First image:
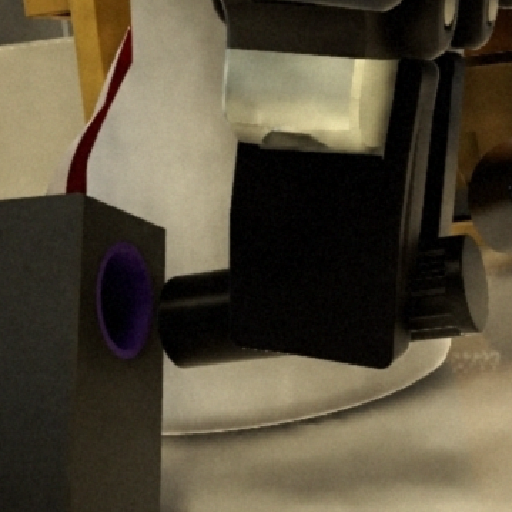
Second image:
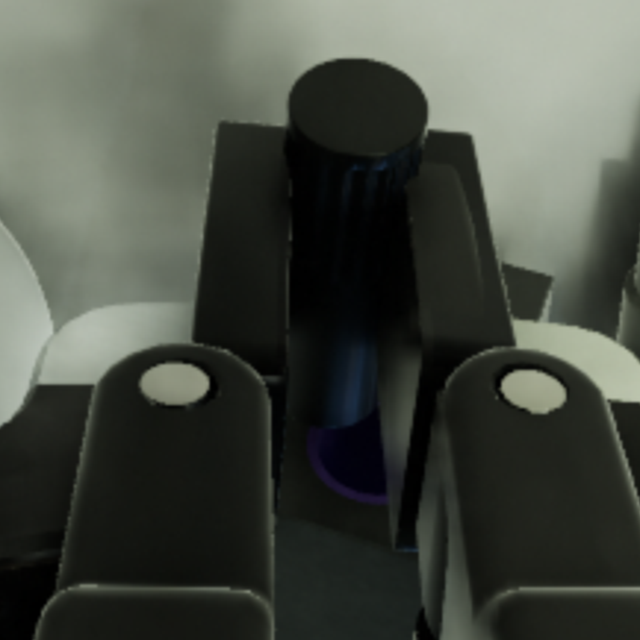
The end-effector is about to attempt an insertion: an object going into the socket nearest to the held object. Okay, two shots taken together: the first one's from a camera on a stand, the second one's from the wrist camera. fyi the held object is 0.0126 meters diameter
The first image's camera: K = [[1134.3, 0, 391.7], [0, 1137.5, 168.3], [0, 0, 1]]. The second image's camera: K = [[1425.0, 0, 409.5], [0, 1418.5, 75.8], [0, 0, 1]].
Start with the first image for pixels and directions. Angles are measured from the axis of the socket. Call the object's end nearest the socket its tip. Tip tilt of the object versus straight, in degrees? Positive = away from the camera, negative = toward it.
+4°
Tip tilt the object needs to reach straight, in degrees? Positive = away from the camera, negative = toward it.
-4°
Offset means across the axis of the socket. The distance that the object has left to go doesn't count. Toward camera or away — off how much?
6 mm away from the camera.
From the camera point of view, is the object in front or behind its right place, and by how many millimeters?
Behind, 6 mm
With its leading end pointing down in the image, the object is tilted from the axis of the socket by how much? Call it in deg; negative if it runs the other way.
3
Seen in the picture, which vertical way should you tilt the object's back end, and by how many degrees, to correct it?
Down, 3°
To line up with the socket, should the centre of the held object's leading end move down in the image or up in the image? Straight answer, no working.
Up
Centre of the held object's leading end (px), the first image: (180, 322)
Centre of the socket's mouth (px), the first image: (125, 299)
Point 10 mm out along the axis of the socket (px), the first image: (195, 294)
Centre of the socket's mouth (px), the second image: (378, 442)
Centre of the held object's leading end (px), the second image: (327, 380)
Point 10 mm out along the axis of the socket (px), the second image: (381, 383)
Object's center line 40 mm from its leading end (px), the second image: (357, 119)
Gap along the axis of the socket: 5 mm
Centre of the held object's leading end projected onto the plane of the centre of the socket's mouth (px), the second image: (326, 406)
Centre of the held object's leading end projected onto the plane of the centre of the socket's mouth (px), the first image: (149, 324)
